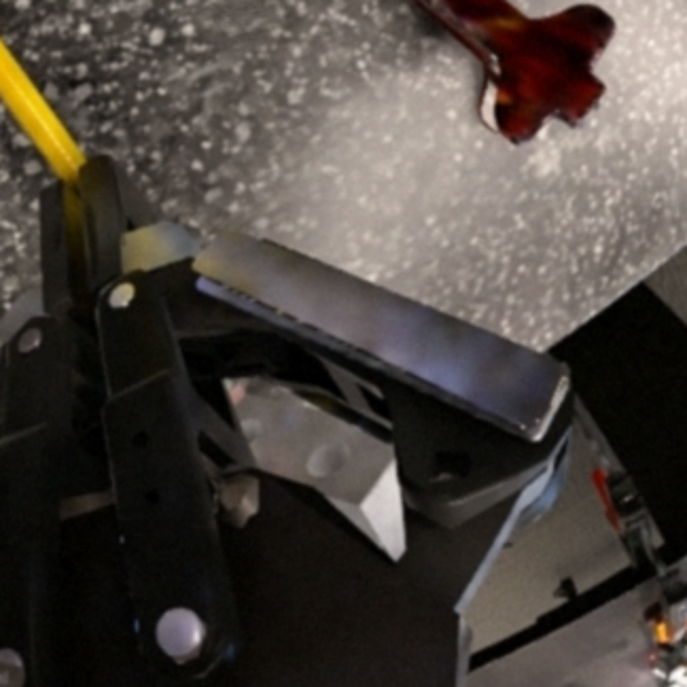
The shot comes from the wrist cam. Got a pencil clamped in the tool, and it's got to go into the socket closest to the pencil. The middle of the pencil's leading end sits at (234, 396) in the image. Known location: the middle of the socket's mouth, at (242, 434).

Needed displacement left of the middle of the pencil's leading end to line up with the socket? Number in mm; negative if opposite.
4.3
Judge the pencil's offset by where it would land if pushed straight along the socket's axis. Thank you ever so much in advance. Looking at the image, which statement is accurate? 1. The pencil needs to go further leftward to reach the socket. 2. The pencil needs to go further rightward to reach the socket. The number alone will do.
1
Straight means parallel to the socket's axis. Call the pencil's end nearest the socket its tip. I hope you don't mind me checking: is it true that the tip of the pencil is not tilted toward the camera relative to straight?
Yes
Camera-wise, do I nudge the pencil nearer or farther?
farther
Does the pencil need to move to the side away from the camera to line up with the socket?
Yes
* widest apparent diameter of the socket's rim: 41 px
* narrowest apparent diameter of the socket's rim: 23 px
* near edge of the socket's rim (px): (249, 443)
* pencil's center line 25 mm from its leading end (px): (191, 334)
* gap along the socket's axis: 13.8 mm
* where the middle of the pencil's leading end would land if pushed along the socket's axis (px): (258, 430)
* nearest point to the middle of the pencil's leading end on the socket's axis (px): (218, 400)
